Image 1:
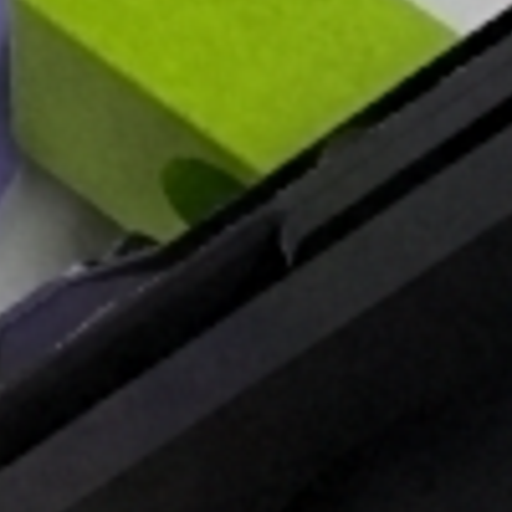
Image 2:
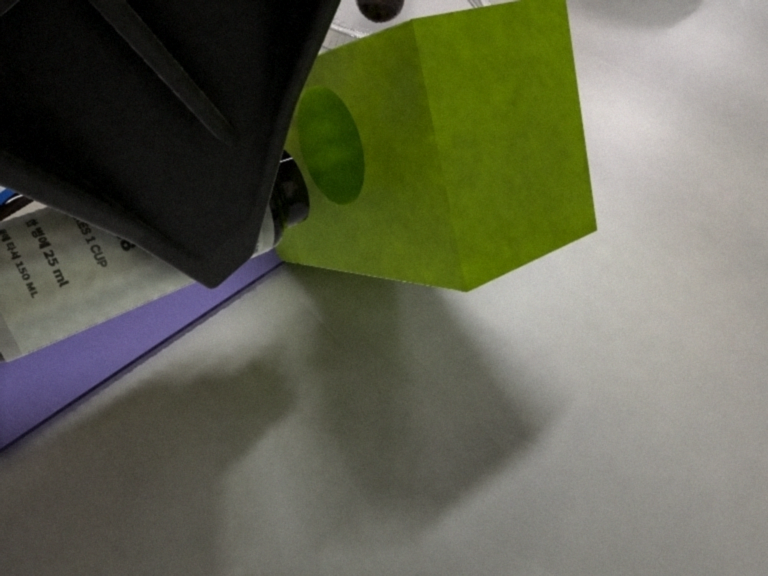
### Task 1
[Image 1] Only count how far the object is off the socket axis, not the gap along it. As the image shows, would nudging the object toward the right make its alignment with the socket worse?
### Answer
No
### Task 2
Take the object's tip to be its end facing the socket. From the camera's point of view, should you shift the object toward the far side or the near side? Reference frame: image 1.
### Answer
The near side
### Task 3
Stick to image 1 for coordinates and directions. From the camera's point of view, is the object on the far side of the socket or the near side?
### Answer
The far side
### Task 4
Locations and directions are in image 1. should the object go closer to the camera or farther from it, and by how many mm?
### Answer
closer to the camera, 6.2 mm
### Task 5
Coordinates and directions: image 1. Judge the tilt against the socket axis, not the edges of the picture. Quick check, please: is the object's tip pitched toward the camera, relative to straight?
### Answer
Yes
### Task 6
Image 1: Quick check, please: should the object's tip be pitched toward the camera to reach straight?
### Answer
No
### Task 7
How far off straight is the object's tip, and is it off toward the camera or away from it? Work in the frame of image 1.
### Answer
4°, toward the camera
